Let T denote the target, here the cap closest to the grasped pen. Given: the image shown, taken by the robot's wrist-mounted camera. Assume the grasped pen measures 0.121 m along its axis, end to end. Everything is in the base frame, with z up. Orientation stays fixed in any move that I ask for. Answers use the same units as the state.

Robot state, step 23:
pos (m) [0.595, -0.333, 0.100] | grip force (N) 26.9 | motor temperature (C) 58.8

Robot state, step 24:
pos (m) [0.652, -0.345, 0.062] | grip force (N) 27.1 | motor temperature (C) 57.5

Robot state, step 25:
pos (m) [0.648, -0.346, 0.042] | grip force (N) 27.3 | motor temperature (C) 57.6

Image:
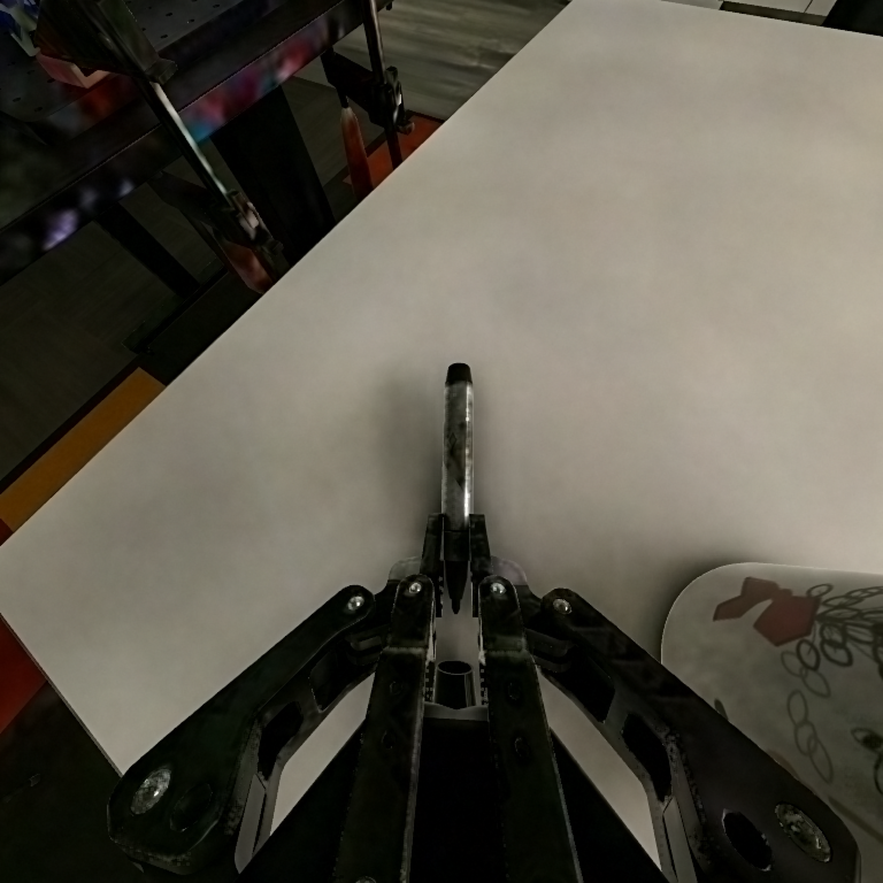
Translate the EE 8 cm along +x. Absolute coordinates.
[0.728, -0.346, 0.042]

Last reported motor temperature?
57.6 C

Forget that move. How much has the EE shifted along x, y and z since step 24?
[-0.004, -0.001, -0.020]
